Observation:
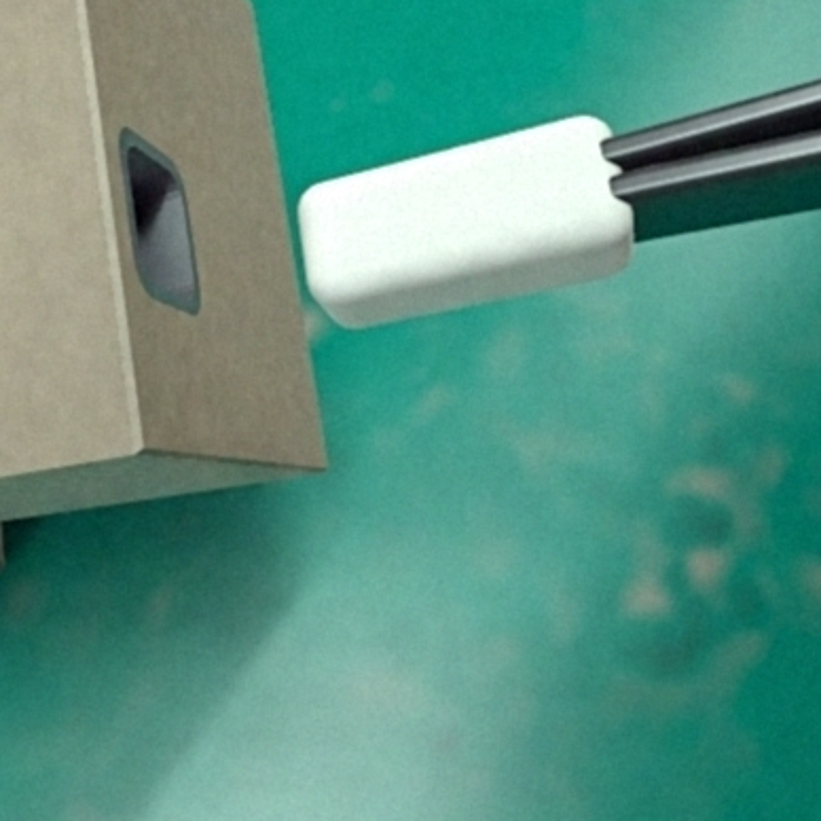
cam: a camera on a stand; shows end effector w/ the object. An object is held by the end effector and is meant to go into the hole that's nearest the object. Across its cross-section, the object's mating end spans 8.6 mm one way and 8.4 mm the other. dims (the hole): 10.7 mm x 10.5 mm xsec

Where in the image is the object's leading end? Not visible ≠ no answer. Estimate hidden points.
(314, 263)
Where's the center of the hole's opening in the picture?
(162, 224)
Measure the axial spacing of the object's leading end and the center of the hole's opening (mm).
11.2 mm
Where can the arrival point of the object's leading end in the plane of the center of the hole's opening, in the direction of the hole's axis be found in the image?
(161, 298)
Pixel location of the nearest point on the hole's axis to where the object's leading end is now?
(308, 186)
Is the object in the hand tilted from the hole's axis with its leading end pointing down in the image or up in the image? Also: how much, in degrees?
up, 0.2°
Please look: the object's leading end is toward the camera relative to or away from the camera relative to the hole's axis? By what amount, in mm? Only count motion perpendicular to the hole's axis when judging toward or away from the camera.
toward, 3.9 mm
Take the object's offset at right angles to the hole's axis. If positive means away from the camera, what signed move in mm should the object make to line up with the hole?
+3.9 mm
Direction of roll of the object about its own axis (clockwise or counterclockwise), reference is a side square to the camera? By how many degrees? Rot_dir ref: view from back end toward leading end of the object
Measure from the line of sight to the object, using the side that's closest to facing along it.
clockwise, 22.1°
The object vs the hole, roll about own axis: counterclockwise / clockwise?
clockwise
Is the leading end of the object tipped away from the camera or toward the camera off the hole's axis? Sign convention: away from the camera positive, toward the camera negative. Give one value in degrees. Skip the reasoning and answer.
-0.7
